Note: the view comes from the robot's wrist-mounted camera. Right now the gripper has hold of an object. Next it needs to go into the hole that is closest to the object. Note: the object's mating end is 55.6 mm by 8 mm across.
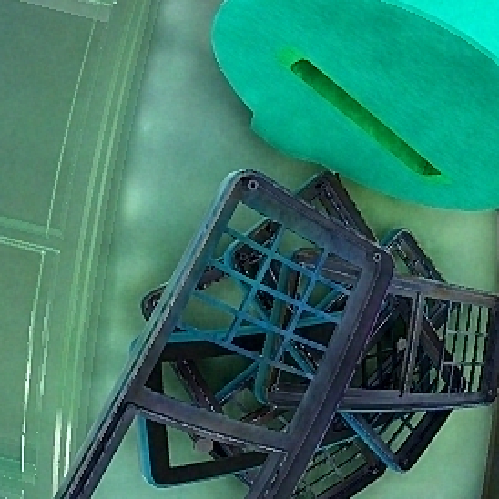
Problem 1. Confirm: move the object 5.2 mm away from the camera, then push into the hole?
No. Swing the object's tail end 4.5 deg left, pivoting on its leading end. Then make that move, and push it straight in.

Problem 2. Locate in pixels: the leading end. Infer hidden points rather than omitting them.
x=323, y=214

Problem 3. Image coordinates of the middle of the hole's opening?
x=369, y=124

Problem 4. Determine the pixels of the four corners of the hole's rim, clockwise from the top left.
x=286, y=66, x=305, y=57, x=443, y=174, x=420, y=176

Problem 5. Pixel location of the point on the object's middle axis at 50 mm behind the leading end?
x=239, y=392

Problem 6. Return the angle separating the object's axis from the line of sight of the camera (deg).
75.7 deg

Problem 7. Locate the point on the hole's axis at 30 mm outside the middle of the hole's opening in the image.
x=323, y=214

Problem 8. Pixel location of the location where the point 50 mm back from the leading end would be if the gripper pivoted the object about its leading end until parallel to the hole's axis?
x=224, y=384

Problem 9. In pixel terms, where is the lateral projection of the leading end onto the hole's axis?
x=321, y=218

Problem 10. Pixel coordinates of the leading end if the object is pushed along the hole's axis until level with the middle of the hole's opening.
x=372, y=116
